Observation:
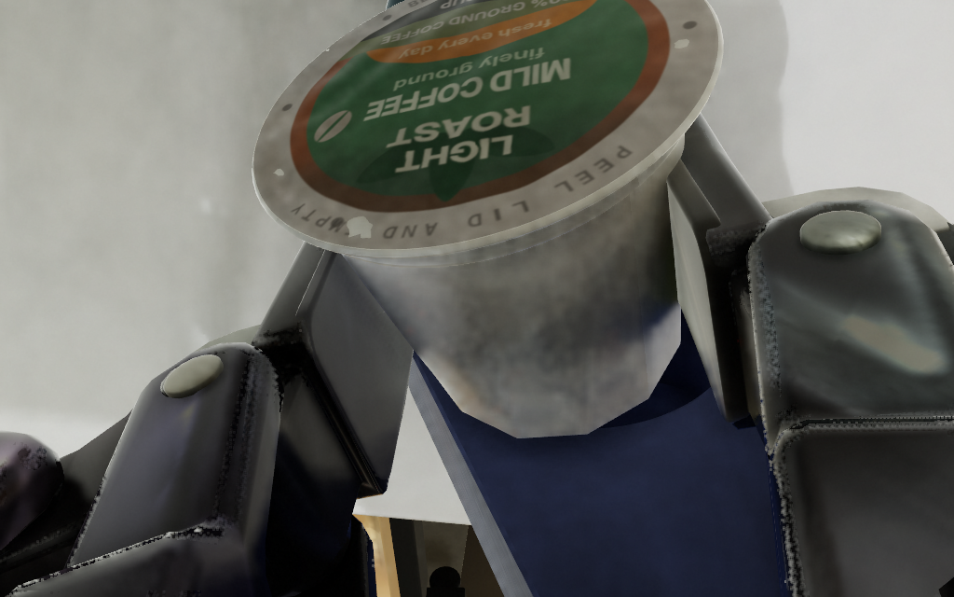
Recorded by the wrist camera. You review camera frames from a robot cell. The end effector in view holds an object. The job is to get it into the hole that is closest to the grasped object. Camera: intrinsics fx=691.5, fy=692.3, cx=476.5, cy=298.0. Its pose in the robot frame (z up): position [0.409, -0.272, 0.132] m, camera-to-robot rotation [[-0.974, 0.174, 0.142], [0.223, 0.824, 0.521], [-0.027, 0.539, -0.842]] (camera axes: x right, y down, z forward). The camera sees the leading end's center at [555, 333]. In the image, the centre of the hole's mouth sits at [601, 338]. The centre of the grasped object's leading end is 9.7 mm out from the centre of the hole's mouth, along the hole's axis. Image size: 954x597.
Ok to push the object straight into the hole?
Not yet. Swing the object's rear end 4° right and 15° away from the camera, pivoting on its leading end. Move the object 7.0 mm right and 9.8 mm away from the camera. Then push it straight in.
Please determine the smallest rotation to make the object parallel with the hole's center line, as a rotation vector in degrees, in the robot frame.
[15, 0, -4]
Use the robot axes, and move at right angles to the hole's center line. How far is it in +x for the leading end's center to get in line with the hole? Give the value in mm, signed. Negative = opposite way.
-6.9
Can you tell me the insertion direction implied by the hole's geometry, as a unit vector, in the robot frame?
[0.00, 1.00, 0.00]
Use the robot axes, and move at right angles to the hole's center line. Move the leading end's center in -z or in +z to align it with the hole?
-z
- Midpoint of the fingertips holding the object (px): [522, 217]
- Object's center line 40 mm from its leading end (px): [482, 116]
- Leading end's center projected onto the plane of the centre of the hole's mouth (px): [565, 382]
